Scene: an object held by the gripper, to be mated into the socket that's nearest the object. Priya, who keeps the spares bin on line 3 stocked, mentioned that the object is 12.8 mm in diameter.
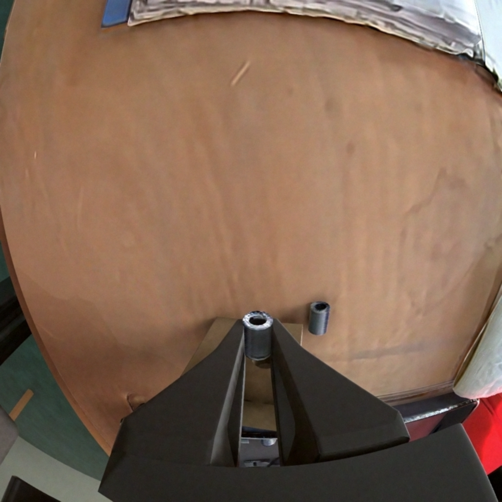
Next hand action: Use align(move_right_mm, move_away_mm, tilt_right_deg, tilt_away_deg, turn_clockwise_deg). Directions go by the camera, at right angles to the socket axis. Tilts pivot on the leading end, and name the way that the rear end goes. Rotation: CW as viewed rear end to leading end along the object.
align(4.0, 11.1, -2, 3, 0)
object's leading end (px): (257, 351)
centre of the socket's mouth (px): (266, 358)
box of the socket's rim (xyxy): [252, 349, 280, 368]
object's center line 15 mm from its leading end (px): (257, 325)
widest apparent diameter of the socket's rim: 28 px
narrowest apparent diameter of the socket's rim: 19 px
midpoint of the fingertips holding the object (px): (257, 329)
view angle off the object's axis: 44°
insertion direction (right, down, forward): [0.05, 0.94, 0.35]
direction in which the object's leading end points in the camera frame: [0.02, 0.92, 0.39]
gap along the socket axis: 16 mm
